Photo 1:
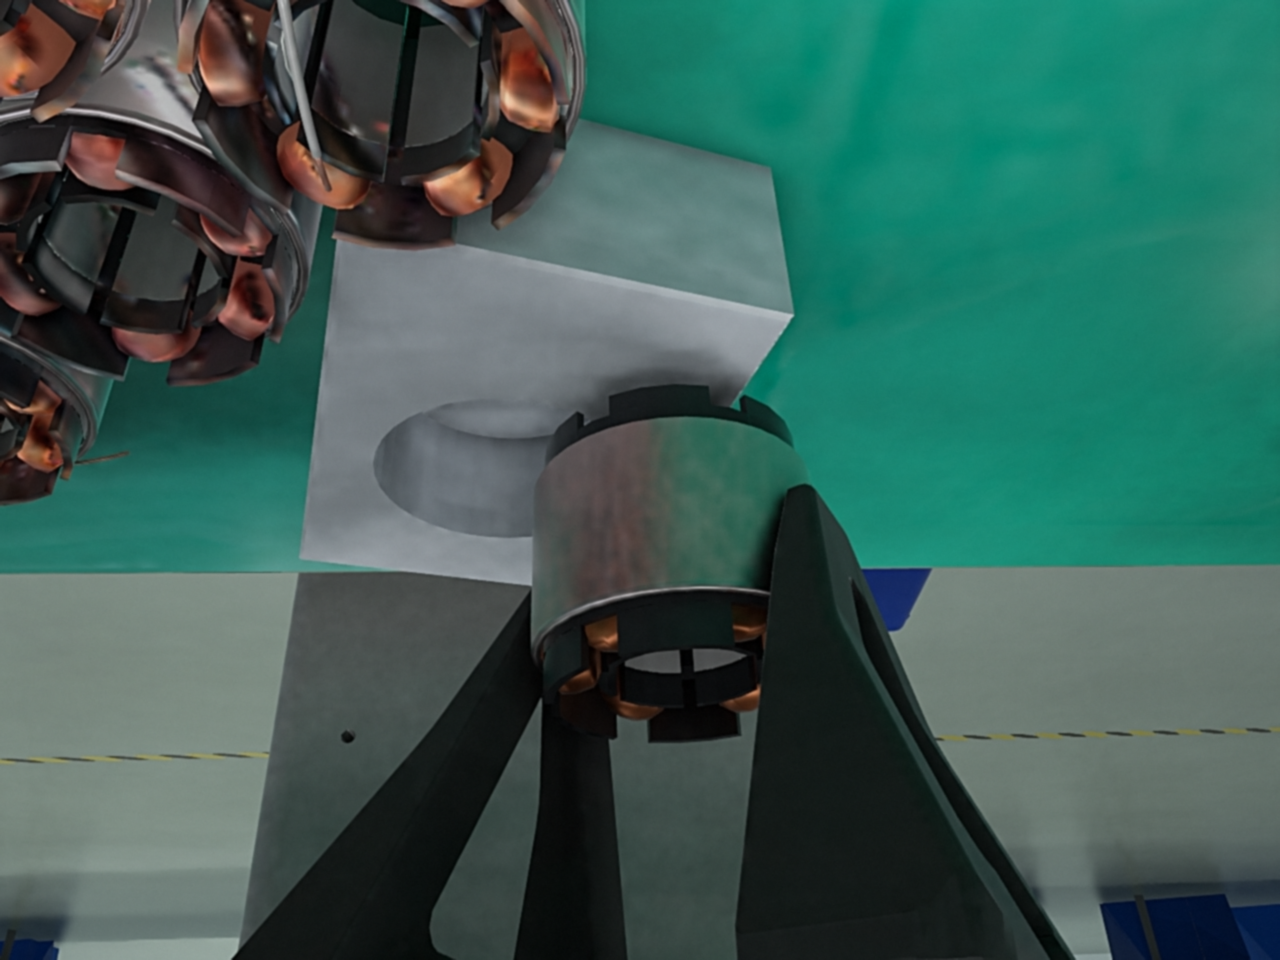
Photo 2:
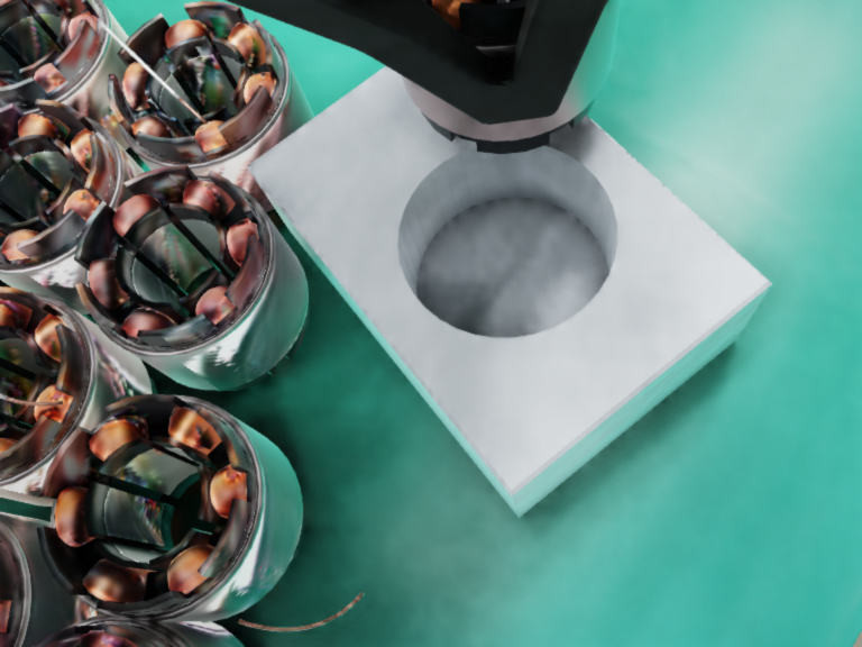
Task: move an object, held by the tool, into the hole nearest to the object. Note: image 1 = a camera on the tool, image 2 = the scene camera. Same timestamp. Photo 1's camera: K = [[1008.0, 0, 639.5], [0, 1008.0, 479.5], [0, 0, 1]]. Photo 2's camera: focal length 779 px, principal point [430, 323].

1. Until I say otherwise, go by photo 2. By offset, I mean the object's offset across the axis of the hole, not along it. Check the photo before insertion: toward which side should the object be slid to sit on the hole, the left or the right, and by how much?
The left, 3.6 mm

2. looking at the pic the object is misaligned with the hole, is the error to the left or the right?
to the right

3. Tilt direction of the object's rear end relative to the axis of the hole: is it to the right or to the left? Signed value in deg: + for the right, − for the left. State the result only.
1

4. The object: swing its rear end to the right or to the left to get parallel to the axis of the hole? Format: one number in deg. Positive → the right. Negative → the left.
-1

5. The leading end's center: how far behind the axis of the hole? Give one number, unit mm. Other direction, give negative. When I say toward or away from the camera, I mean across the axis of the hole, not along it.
34.1

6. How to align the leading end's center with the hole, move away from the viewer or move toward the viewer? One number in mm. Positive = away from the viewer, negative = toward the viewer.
-34.1

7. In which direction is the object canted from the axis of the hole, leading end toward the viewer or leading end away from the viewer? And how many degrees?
0 degrees
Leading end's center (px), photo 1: [669, 459]
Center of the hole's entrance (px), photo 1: [503, 475]
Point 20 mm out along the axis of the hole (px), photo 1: [499, 572]
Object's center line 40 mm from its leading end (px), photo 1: [686, 693]
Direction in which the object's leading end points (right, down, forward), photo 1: [-0.05, -0.85, 0.53]
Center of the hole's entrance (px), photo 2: [505, 234]
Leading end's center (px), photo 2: [506, 73]
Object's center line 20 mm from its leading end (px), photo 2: [502, 5]
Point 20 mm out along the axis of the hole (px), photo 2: [499, 185]
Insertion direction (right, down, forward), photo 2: [0.15, 0.35, 0.92]
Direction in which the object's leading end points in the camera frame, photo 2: [0.13, 0.35, 0.93]
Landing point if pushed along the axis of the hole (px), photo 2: [508, 99]
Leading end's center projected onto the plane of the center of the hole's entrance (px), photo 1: [666, 413]
